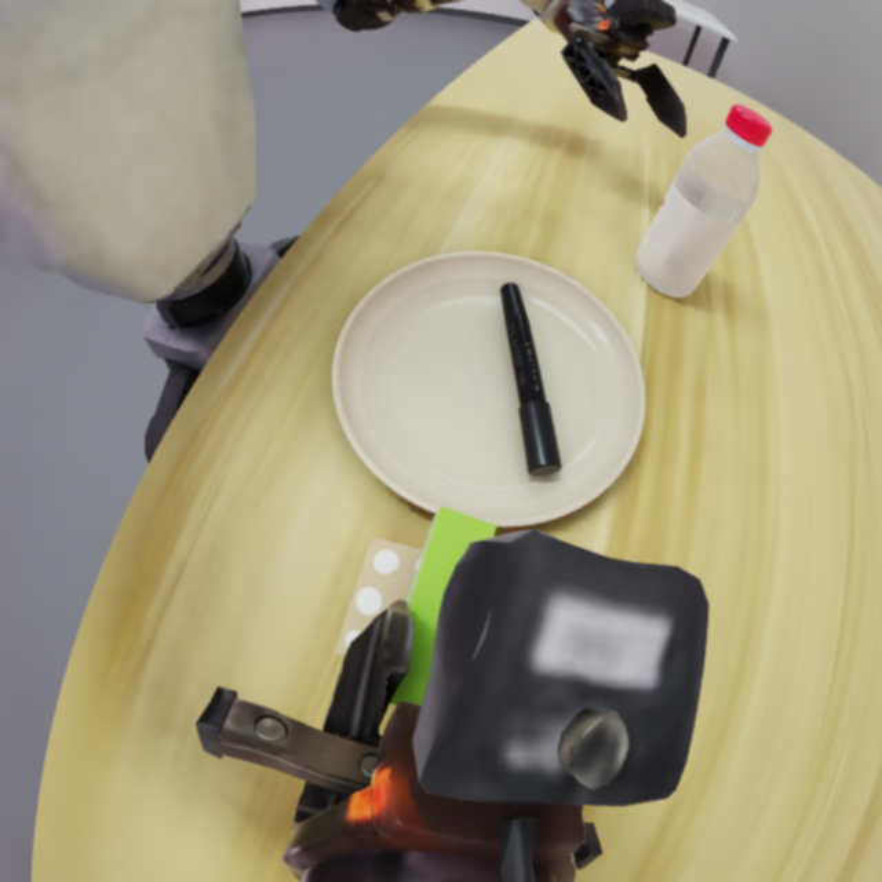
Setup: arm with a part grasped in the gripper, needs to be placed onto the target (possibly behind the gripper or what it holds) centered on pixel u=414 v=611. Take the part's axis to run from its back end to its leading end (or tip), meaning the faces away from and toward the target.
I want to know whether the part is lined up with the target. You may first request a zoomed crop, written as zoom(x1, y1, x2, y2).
zoom(280, 450, 580, 750)
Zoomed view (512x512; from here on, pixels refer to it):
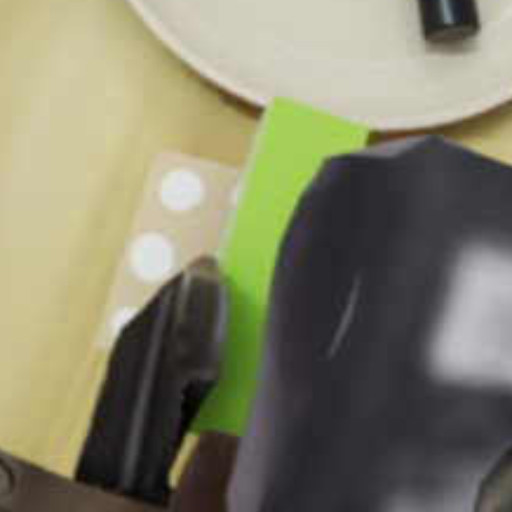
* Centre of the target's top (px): [228, 275]
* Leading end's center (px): [264, 276]
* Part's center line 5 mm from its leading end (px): [268, 275]
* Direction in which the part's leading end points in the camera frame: [-0.20, 0.44, 0.88]
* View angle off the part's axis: 12°
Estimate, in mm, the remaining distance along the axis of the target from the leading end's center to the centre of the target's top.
Can't tell exactly from nearly end-on: about 16 to 35 mm. A look from the side would settle it.
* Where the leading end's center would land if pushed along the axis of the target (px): [262, 276]
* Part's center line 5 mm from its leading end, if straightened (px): [265, 276]
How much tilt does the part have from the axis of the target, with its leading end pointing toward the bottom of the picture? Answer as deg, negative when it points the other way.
4
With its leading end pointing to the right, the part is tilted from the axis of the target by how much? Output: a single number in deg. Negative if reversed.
-9
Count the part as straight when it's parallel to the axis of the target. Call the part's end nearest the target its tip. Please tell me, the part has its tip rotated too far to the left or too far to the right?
Too far to the left.
